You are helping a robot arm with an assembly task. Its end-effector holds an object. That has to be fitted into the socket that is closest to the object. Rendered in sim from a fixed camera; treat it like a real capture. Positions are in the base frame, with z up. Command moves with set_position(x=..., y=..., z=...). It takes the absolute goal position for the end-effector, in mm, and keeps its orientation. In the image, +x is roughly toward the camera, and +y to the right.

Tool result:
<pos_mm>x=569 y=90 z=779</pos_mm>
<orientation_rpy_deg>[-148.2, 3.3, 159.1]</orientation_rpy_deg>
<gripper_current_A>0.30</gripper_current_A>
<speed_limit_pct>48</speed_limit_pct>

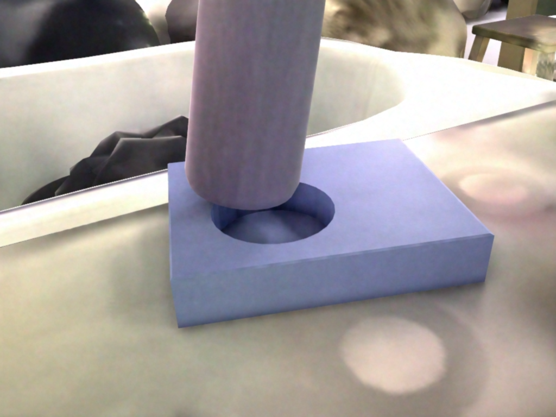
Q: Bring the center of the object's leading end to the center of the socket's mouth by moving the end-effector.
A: set_position(x=578, y=101, z=774)
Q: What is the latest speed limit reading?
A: 48%
